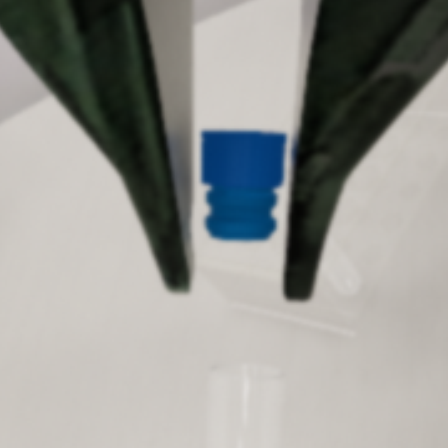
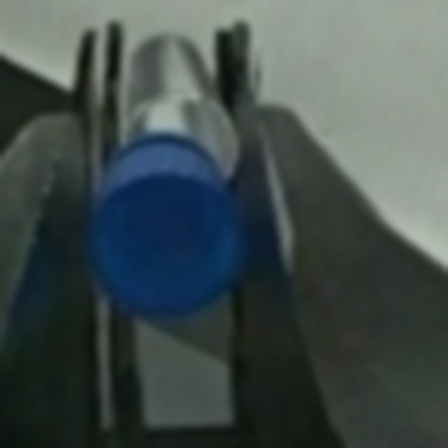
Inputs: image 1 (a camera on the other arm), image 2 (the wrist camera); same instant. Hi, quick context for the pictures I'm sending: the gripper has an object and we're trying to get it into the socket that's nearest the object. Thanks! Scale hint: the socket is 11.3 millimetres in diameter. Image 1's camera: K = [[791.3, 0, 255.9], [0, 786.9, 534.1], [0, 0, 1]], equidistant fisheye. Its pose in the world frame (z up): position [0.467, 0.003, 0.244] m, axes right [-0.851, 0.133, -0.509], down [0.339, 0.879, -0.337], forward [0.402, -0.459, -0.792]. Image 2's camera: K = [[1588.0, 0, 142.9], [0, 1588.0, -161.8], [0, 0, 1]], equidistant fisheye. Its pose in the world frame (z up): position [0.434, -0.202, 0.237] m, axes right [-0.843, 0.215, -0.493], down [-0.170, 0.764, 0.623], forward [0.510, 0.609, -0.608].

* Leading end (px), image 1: [240, 236]
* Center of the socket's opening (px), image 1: [246, 370]
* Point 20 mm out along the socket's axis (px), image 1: [252, 245]
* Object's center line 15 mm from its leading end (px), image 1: [243, 142]
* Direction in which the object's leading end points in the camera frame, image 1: [-0.04, 0.87, 0.50]
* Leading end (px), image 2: [162, 183]
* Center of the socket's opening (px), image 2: [179, 148]
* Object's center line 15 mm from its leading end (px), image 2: [165, 240]
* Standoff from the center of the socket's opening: 21.3 mm
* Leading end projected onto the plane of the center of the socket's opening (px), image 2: [159, 145]
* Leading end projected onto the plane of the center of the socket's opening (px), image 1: [233, 369]
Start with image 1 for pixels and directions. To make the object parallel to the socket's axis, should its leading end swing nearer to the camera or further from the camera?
Nearer
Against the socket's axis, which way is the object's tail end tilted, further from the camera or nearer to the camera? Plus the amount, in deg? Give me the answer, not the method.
Nearer, 8°
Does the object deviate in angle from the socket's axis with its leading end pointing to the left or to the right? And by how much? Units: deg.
0°
